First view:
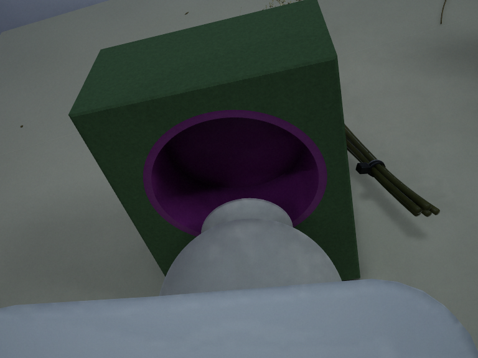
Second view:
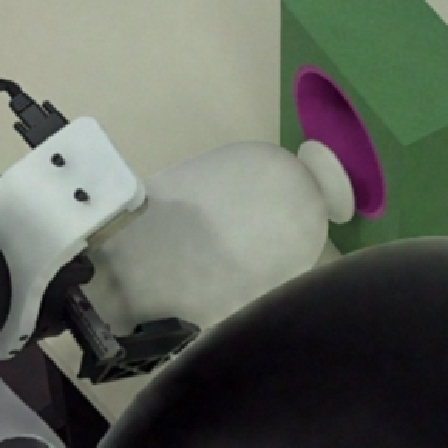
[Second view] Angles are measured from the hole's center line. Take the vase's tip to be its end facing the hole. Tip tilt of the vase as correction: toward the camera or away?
As correction, the tip should be tilted 6° toward the camera.
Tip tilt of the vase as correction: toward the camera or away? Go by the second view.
As correction, the tip should be tilted 6° toward the camera.
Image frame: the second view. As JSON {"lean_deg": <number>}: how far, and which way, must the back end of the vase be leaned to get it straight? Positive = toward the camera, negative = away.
{"lean_deg": -6}
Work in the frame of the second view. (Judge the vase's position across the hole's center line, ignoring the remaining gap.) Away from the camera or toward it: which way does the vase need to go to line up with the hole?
toward
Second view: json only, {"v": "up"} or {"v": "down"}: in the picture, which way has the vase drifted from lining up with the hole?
{"v": "down"}
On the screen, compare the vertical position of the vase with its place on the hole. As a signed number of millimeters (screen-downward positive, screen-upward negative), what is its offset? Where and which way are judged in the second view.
+15 mm
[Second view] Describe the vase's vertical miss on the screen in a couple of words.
Too far down
